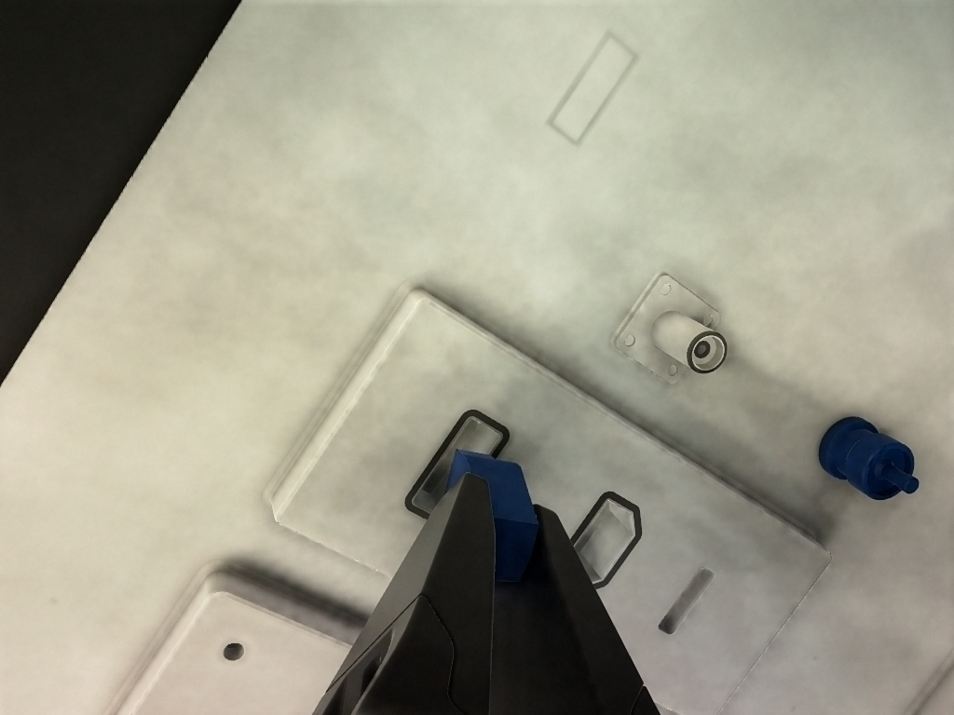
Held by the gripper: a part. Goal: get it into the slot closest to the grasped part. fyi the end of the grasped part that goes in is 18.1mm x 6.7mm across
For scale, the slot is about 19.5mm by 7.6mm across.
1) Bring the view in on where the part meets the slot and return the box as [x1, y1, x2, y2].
[290, 350, 600, 660]
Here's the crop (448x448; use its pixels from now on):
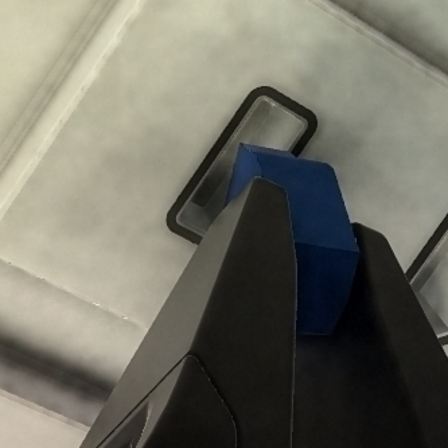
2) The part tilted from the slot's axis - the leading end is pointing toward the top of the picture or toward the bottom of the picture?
down
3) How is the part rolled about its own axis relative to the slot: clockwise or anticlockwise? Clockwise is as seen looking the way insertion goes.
anticlockwise
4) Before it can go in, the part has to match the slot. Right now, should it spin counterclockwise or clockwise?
clockwise
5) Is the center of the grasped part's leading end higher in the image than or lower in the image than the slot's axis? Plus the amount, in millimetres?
lower, 1 mm
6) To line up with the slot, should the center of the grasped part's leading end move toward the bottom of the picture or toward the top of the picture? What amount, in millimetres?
up, 1 mm
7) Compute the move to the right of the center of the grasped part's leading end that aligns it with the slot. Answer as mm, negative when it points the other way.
2
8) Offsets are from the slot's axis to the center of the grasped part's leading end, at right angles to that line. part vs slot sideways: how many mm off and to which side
2 mm, left
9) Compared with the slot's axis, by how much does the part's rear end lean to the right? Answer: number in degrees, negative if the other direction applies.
-1
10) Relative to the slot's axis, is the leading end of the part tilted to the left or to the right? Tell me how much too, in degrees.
right, 1 degree
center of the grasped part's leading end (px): (248, 216)
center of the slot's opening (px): (242, 171)
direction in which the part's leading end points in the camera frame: [-0.27, -0.15, 0.95]
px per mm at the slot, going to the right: 7.4
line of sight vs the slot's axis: 29 degrees
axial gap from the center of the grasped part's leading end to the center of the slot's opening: 10 mm
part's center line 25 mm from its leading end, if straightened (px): (311, 318)
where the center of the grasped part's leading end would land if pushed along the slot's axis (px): (227, 183)
